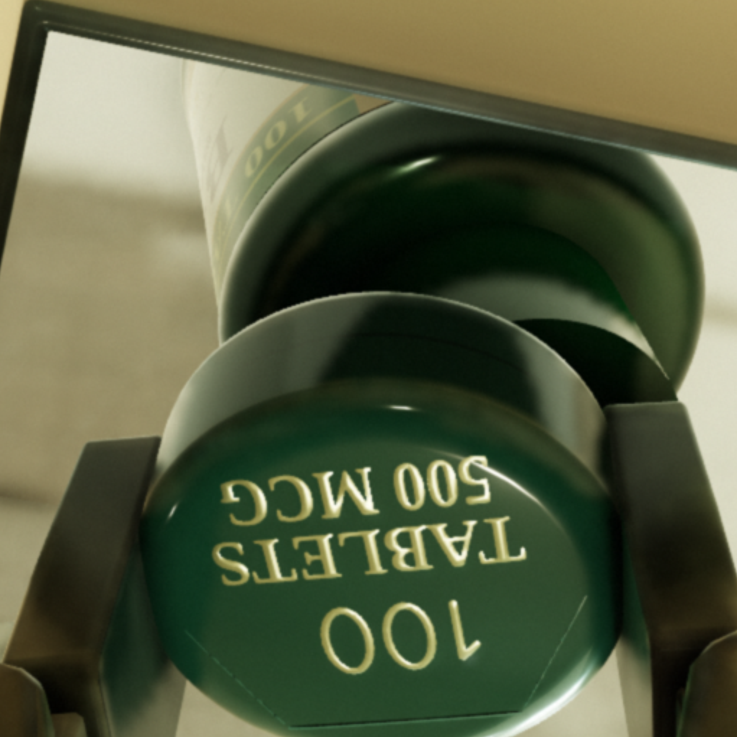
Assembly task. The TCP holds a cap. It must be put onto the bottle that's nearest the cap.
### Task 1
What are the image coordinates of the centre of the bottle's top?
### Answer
[517, 465]
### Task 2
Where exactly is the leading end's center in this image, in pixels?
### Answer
[386, 480]
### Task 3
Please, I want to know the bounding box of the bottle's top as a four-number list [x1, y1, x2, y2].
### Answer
[349, 318, 685, 597]
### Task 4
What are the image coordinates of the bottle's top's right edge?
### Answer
[683, 411]
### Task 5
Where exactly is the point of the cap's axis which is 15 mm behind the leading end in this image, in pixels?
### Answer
[378, 598]
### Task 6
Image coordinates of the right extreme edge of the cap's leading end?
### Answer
[613, 435]
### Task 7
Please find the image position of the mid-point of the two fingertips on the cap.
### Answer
[388, 510]
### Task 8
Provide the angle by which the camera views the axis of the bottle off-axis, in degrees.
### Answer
37.7°
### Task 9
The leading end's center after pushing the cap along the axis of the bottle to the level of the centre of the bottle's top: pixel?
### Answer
[376, 444]
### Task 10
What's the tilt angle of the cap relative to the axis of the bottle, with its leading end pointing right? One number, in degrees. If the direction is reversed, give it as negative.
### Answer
11.7
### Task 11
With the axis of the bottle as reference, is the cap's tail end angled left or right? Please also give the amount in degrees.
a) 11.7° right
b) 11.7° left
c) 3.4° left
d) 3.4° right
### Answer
b
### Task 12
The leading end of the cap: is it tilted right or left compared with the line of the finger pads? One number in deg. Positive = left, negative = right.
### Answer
-2.0
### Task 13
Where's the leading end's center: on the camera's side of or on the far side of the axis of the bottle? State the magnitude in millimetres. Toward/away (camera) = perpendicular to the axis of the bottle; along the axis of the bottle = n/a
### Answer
camera's side, 7.1 mm
